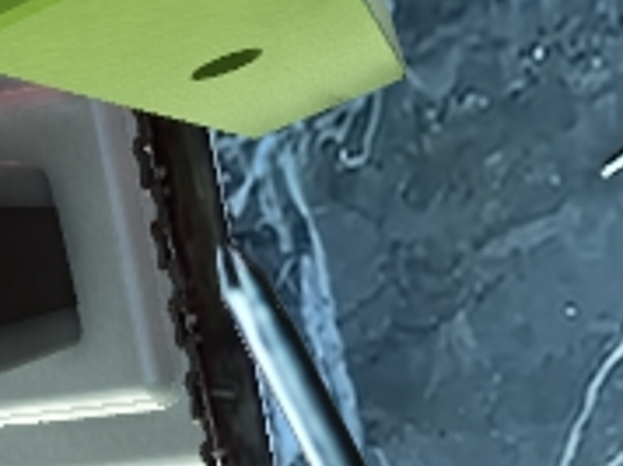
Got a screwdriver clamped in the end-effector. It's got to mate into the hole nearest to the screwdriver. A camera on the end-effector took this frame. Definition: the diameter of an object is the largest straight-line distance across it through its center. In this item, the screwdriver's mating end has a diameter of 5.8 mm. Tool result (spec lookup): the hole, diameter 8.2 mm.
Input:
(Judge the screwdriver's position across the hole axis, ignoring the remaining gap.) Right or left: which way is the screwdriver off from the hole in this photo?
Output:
It's off to the left.

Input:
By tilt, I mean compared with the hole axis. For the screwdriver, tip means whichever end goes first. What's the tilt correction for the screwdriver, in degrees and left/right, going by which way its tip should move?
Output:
7° right

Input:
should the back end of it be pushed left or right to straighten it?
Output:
left

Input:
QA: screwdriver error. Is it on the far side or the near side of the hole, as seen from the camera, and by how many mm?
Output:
Near side, 2.6 mm

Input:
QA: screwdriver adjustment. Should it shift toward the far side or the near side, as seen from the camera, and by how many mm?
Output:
Far side, 2.6 mm
